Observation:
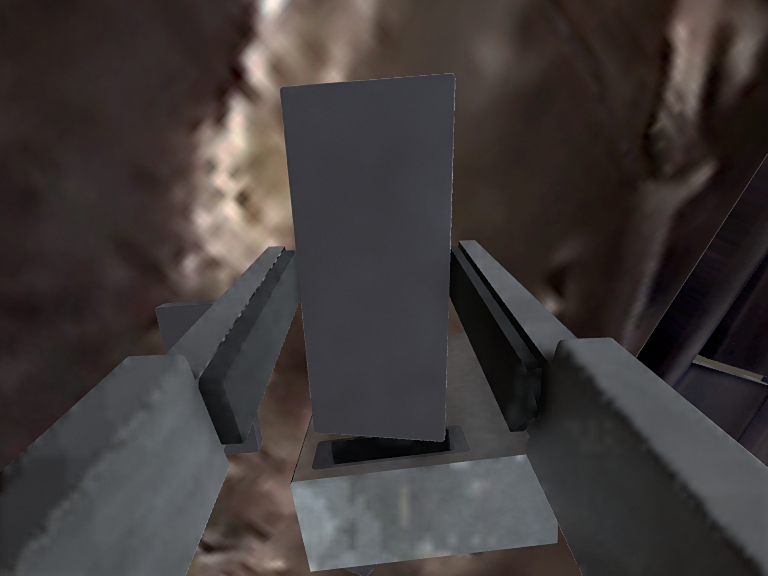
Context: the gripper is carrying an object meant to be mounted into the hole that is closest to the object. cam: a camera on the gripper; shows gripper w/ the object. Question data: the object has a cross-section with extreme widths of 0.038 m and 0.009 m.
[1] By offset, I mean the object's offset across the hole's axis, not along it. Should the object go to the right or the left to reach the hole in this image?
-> The right

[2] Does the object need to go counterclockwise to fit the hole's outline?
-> Yes

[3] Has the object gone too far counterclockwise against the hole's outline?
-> No

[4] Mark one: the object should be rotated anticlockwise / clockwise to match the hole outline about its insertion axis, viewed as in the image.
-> anticlockwise

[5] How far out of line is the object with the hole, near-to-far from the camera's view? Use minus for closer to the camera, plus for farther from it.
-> -1.9 mm

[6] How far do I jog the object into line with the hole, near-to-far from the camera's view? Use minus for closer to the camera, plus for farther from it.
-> +1.9 mm

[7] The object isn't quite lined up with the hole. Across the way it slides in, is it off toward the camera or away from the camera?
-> toward

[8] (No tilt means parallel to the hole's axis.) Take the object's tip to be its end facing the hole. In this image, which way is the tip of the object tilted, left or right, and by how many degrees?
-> Left, 5 degrees

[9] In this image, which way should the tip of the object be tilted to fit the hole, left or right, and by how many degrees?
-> Right, 5 degrees

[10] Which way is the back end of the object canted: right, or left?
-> It's canted right.

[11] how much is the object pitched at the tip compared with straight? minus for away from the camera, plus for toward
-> -2°

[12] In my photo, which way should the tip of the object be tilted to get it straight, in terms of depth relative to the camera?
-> Toward the camera

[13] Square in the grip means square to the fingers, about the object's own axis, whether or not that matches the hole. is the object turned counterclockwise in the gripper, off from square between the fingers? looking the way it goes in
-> no
